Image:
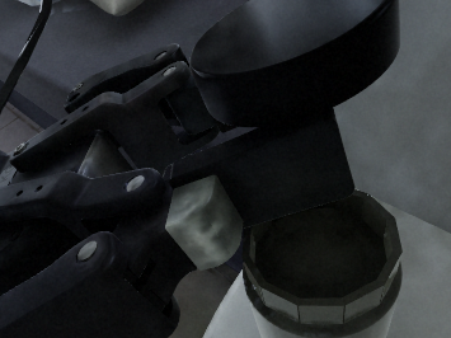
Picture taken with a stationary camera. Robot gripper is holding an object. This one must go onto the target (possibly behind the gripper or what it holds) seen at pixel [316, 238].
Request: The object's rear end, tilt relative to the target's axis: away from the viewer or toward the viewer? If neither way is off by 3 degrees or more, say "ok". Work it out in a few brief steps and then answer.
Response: Lower end at (294, 69)
10 mm back along its center line: (284, 26)
If it were straight, that would be at (291, 26)
The difference has a component of 1.5 px away from the viewer
At about 2.16 px/mm, that's 1.5 / 2.16 = 0.7 mm
Its rear end leans asin(0.7 / 10) = 4° that way, so its lower end points toward the viewer
Final answer: away

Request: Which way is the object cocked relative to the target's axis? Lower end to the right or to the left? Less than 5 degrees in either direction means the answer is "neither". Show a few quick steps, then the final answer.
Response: Lower end at (294, 69)
10 mm back along its center line: (284, 26)
If it were straight, that would be at (291, 26)
The difference has a component of 7.1 px to the left
At about 4.73 px/mm, that's 7.1 / 4.73 = 1.5 mm
Its rear end leans asin(1.5 / 10) = 9° that way, so its lower end points to the right
Final answer: right

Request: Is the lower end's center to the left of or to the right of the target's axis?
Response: left

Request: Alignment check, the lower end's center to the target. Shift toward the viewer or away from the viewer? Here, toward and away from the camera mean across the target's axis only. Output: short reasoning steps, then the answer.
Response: Lower end at (294, 69), target at (316, 238)
Gap along the axis ≈ 30.7 mm
Pushed straight on, it lands at (300, 164)
Its miss has a component of 74.5 px away from the viewer
Scale that way ≈ 2.66 px/mm
Offset = 74.5 / 2.66 = 28.0 mm
Final answer: toward

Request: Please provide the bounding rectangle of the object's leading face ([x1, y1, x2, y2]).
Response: [206, 18, 400, 128]

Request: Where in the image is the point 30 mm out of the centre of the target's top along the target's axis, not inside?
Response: (312, 147)

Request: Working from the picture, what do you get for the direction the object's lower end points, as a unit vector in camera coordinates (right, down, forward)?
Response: [0.38, 0.63, 0.68]

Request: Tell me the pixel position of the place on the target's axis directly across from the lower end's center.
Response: (312, 144)
